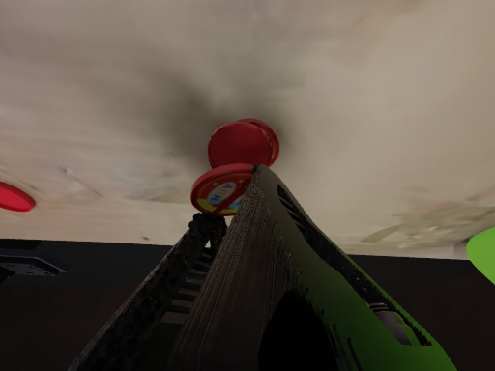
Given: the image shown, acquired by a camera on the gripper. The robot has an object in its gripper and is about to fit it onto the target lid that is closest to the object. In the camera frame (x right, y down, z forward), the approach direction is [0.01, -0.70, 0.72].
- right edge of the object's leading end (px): [271, 188]
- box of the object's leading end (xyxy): [190, 163, 272, 211]
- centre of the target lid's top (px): [240, 155]
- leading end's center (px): [233, 192]
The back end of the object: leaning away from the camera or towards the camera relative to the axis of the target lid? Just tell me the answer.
away
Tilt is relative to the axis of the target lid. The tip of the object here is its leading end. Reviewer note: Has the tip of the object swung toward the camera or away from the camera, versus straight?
The tip has swung 9.2° toward the camera.
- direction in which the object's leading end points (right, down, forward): [-0.20, -0.80, 0.57]
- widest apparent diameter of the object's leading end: 83 px
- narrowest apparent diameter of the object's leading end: 46 px
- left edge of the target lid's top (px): [207, 151]
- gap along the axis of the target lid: 37 mm
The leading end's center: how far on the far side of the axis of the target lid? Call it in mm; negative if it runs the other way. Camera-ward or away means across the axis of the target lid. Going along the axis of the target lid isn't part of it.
2
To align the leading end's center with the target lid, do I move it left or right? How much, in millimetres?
right, 2 mm
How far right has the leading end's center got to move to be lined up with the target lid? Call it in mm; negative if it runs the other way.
2
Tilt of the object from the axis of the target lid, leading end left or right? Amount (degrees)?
left, 13.4 deg
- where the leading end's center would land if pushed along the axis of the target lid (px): [237, 157]
